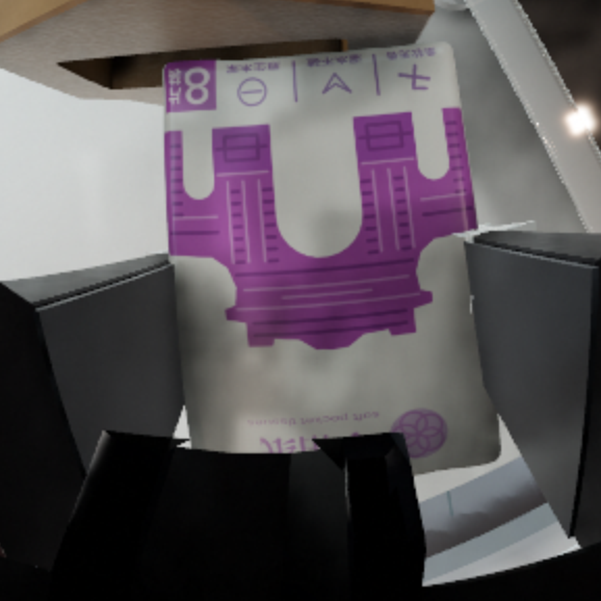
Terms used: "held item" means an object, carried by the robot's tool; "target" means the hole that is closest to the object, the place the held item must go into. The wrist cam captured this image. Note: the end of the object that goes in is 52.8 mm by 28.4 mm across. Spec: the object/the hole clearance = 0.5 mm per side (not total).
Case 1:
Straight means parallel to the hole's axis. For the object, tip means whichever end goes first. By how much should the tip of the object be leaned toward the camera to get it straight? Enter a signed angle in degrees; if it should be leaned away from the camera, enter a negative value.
5.6°
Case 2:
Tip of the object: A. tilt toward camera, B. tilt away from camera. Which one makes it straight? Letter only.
A
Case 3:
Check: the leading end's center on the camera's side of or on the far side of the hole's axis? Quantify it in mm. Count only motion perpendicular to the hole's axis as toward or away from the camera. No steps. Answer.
far side, 1 mm
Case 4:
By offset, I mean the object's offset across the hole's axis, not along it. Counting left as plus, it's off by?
-20 mm
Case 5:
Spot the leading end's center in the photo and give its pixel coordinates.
(308, 71)
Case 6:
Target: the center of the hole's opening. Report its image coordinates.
(208, 67)
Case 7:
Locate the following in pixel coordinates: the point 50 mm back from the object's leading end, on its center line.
(333, 331)
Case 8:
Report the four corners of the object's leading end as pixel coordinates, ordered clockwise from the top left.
(158, 60), (453, 35), (428, 78), (196, 98)
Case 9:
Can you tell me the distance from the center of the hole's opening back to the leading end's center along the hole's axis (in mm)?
2 mm
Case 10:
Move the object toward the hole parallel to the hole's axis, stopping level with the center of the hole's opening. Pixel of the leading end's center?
(308, 63)
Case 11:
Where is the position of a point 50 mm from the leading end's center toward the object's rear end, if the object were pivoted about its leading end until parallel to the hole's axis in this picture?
(333, 325)
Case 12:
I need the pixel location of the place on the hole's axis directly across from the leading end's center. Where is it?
(208, 75)
